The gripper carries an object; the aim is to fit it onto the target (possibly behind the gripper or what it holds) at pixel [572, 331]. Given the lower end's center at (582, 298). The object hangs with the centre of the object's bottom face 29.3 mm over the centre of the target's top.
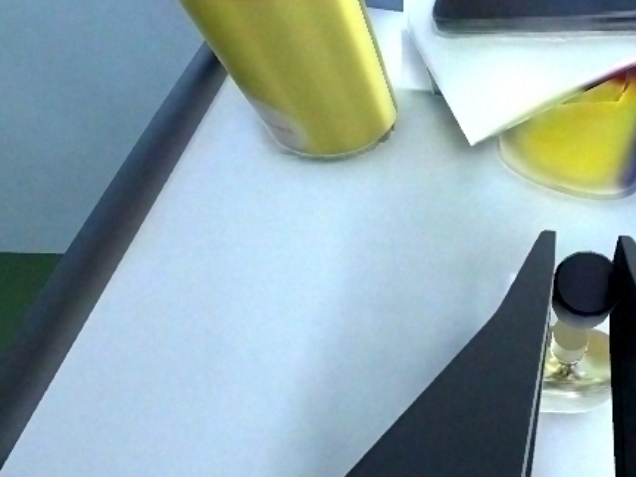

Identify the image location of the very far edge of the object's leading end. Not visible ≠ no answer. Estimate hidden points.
(589, 270)
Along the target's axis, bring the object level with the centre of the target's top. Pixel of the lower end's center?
(572, 338)
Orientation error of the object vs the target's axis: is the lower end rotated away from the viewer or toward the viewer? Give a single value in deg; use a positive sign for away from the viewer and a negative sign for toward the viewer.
8
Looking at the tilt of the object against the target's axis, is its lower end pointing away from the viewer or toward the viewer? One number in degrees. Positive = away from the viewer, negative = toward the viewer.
8
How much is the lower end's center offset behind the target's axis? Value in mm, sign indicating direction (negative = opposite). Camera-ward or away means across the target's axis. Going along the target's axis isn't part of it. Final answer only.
-1.8
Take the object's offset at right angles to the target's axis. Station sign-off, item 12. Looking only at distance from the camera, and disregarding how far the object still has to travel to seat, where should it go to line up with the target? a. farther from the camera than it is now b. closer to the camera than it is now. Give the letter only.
a
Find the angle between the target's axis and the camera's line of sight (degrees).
20
